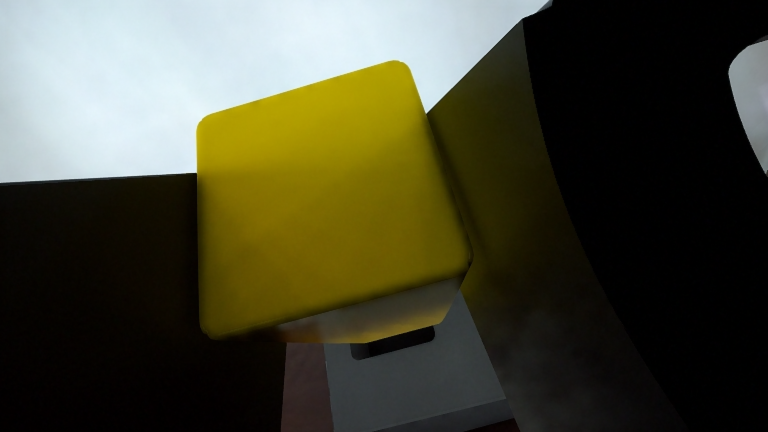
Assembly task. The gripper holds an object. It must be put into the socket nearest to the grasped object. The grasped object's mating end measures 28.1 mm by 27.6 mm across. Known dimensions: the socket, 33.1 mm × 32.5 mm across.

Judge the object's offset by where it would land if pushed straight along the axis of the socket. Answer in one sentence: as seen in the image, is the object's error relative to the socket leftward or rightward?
Its error is rightward.
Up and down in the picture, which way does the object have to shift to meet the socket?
Up
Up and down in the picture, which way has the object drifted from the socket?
Down
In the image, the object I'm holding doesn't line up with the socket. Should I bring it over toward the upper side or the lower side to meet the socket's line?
upper
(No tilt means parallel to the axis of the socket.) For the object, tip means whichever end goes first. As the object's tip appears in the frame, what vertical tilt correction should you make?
Tip tilted down
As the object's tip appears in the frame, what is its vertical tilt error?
Tip tilted up
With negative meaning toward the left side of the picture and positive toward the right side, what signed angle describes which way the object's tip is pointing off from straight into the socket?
-4°
